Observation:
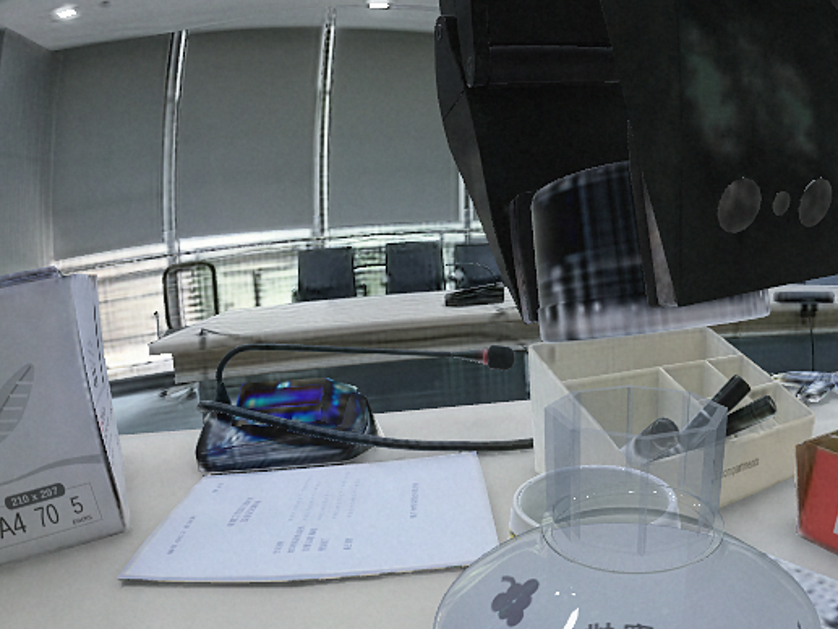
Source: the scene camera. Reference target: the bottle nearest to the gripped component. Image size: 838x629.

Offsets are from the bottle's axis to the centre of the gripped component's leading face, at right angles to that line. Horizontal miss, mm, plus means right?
2 mm

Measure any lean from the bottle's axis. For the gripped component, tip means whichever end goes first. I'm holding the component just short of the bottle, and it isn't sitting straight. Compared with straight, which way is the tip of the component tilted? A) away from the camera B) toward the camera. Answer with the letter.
B

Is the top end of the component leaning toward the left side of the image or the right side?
Left side

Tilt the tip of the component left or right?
Left

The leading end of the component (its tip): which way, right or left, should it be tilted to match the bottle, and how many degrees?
Left, 8°
